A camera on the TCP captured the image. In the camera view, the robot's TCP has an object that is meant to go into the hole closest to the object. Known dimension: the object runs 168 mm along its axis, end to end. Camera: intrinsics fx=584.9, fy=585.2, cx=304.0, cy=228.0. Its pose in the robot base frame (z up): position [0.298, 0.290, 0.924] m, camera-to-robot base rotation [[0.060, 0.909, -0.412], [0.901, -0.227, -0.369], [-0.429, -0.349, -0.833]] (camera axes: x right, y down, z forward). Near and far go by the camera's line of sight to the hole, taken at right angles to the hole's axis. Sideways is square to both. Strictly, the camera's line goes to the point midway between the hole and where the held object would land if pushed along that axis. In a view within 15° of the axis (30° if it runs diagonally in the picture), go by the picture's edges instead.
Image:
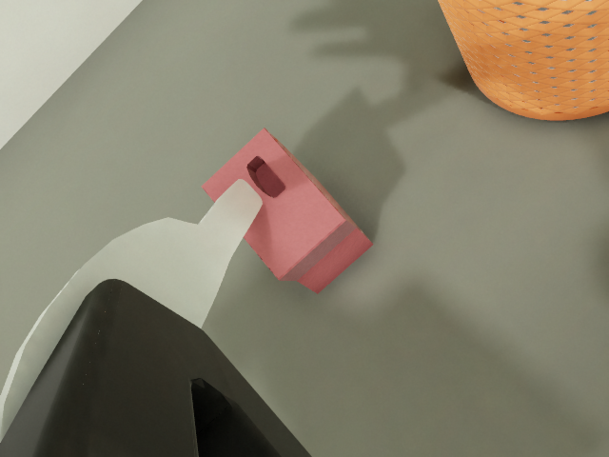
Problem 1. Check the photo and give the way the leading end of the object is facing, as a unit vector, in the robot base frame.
[-0.57, -0.33, -0.76]

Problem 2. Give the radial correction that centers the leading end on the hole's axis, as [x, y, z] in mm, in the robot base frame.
[-4.7, 4.0, 0.7]

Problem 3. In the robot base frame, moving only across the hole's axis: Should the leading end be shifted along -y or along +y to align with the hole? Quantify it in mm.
4.0 mm +y

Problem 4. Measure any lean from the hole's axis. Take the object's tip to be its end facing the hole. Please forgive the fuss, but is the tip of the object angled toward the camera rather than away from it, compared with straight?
No

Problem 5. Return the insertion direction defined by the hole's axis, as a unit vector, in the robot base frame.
[-0.30, -0.19, -0.93]

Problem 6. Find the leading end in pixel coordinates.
x=250, y=191

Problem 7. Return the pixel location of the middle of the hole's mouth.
x=264, y=178

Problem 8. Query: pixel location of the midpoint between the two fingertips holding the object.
x=145, y=328

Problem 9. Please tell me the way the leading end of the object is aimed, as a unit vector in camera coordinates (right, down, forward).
[-0.01, -0.18, 0.98]

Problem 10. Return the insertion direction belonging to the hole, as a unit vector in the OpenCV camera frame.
[0.21, 0.09, 0.97]

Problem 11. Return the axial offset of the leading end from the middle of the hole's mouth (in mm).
6.2

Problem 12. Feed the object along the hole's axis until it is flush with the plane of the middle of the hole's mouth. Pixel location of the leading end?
x=255, y=193

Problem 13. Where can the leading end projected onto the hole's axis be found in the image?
x=259, y=174

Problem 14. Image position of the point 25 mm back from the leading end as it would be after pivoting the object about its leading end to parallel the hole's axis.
x=225, y=177
